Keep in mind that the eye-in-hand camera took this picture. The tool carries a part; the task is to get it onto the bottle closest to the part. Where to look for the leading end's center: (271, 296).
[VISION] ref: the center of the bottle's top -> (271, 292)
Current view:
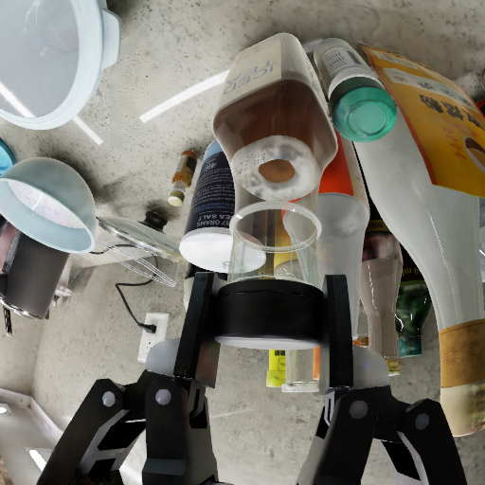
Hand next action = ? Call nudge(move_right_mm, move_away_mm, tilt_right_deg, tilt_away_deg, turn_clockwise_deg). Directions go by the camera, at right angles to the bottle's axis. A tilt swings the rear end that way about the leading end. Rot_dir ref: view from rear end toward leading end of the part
nudge(0.1, -0.1, -1, 0, 0)
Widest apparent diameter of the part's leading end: 106 px
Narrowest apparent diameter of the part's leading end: 32 px
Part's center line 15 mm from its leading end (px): (268, 336)
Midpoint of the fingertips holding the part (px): (271, 285)
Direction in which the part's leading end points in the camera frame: [0.09, -0.87, 0.49]
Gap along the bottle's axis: 2 mm
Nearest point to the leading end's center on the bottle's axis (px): (271, 296)
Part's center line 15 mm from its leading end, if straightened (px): (268, 336)
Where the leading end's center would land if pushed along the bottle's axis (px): (271, 292)
